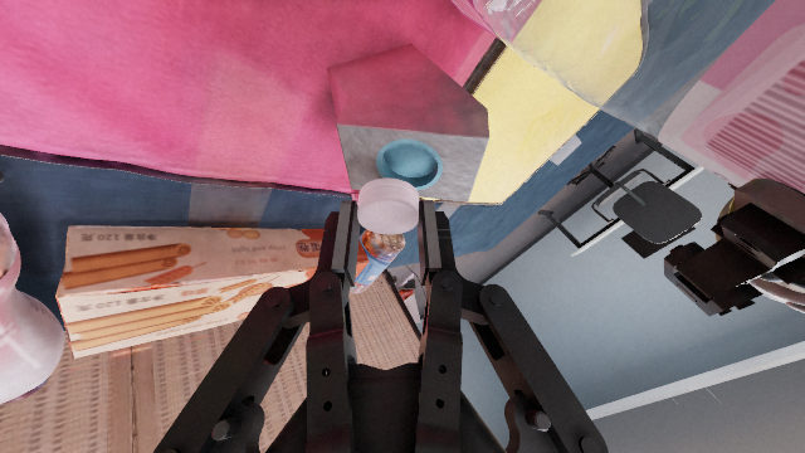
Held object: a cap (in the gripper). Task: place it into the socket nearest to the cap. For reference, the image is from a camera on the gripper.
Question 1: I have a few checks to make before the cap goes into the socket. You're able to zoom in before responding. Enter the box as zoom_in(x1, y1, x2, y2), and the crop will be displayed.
zoom_in(310, 100, 460, 250)
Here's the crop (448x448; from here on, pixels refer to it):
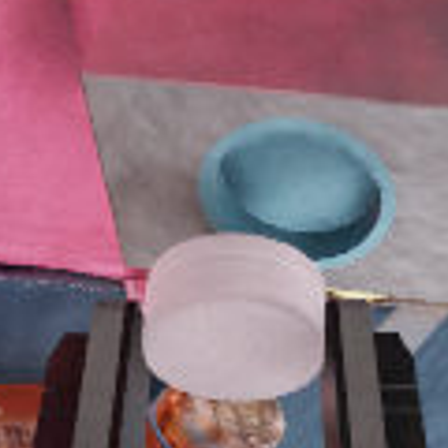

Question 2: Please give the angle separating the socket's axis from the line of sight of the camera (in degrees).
43

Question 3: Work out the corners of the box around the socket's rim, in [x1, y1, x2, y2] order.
[211, 130, 381, 261]

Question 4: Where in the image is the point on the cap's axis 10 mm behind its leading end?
[234, 336]

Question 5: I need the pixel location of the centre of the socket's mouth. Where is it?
[295, 201]

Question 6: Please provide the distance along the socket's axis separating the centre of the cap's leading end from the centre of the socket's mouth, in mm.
23.3

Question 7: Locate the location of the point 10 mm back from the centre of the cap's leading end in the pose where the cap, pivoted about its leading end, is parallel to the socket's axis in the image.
[227, 333]

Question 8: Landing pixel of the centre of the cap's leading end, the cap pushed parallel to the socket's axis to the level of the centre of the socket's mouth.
[257, 203]

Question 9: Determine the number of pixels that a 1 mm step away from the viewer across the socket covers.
3.8

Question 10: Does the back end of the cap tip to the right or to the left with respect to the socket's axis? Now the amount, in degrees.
8° right

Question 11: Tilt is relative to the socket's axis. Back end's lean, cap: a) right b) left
a

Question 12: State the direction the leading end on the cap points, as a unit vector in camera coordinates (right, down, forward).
[0.01, -0.87, 0.50]

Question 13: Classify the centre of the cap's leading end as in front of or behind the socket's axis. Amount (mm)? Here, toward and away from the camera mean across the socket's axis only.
2.7 mm behind

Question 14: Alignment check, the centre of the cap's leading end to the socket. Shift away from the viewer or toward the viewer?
Toward

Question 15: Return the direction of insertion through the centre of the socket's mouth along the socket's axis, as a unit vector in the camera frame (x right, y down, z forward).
[0.14, -0.82, 0.56]

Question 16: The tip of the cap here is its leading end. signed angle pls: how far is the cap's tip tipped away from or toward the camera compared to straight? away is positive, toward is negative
-3°

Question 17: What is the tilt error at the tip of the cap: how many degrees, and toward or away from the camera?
3° toward the camera

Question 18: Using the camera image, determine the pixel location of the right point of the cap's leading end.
[323, 299]

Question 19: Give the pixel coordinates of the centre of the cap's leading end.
[236, 291]
